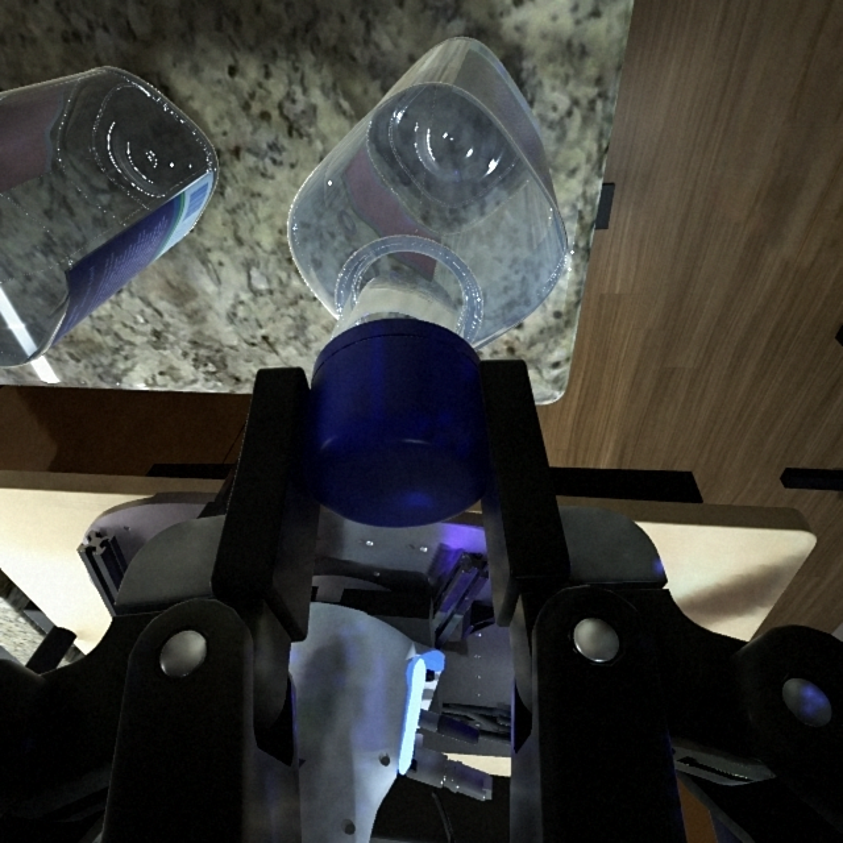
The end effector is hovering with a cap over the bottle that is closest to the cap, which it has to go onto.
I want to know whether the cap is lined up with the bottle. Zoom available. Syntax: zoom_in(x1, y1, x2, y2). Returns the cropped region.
zoom_in(250, 200, 610, 560)
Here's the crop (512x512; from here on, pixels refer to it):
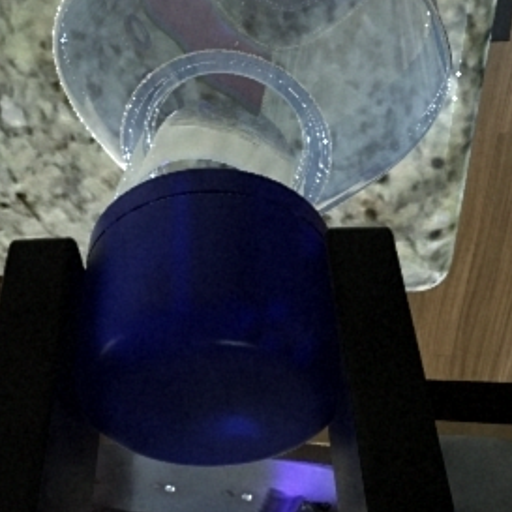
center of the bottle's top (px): (203, 231)
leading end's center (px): (211, 261)
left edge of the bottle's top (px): (109, 206)
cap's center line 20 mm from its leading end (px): (212, 395)
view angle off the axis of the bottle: 35.8 deg
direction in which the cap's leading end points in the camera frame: [-0.03, -0.77, 0.63]
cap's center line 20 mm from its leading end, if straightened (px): (183, 374)
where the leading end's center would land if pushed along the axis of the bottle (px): (218, 233)
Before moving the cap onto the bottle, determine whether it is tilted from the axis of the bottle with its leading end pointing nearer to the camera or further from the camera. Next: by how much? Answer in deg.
nearer, 7.7 deg
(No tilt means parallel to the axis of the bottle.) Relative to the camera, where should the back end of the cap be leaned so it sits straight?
Toward the camera
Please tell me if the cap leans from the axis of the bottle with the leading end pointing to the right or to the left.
left
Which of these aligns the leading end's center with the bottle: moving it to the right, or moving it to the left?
left
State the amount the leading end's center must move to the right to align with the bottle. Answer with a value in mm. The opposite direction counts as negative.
-2.0
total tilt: 13.1 deg
